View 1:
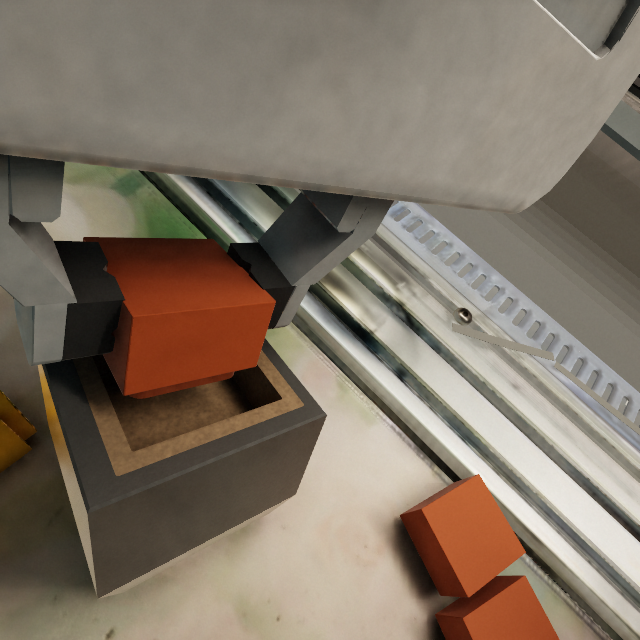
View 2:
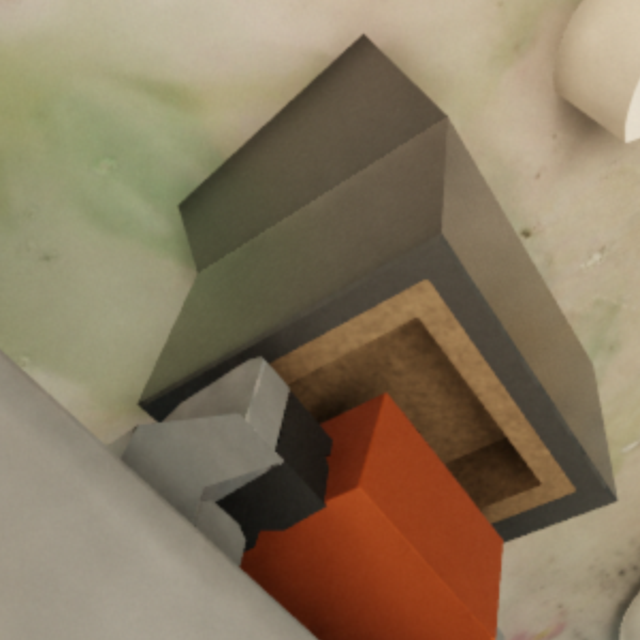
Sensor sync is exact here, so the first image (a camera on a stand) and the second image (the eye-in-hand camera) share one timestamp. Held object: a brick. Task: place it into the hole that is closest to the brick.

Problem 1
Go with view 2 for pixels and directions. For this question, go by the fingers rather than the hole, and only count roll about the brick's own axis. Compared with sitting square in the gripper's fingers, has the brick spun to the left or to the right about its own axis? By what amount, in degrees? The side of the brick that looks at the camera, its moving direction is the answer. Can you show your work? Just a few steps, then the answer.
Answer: Across its leading end, its midline runs from x=316, y=426 to x=415, y=539
Square in the fingers, that would run from x=316, y=426 to x=415, y=539
So it's rolled about 0°
Final answer: 0°
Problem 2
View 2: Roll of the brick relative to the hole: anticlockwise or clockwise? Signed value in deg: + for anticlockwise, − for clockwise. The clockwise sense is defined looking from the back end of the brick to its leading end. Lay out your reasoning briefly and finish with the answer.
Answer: Across its leading end, its midline runs from x=316, y=426 to x=415, y=539
Matched to the hole, that would run from x=317, y=425 to x=414, y=540
So it's rolled about 1° anticlockwise
Final answer: 1
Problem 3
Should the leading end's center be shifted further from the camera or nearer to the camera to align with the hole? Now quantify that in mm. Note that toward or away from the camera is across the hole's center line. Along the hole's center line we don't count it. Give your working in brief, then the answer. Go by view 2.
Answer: View 2: leading end at x=368, y=486, hole at x=383, y=454
View 1: leading end at x=166, y=354, hole at x=184, y=369
Let g be the gap along the axis, d the offset away from view 2's camera, and s the offset to the right in view 2
s ≈ -1.6 mm
In view 2 it looks 5.1 mm out along the axis: 0.69 g + 0.72 d + 0.01 s = 5.1
In view 1 it looks -4.6 mm across the axis (right is positive): -0.97 d - 0.25 s = -4.6
Solving: g = 2.0 mm, d = 5.2 mm
Final answer: nearer, 5.2 mm
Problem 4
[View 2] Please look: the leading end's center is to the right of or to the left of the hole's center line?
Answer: left
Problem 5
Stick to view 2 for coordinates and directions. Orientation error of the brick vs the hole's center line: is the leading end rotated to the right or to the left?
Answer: right
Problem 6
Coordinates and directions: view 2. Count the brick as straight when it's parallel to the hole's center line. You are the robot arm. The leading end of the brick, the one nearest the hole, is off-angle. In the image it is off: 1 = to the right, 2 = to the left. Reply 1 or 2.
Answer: 1
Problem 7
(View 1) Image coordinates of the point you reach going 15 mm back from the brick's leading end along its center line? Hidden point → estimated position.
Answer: x=175, y=304
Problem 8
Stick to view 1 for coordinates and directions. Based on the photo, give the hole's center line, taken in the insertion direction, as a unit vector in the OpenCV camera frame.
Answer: [-0.25, 0.78, 0.57]
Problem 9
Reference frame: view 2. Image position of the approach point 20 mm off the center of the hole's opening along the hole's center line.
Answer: x=371, y=555
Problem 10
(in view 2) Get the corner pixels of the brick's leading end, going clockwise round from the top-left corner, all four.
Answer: x=250, y=458, x=388, y=391, x=484, y=513, x=352, y=563
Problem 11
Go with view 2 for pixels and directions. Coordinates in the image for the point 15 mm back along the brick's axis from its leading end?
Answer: x=349, y=555
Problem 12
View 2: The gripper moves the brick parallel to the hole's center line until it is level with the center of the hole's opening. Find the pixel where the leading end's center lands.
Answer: x=370, y=477
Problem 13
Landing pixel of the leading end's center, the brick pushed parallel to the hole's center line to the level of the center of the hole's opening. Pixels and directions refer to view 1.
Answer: x=166, y=360
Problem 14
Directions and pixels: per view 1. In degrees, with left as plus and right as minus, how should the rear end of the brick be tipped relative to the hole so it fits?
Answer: +4°
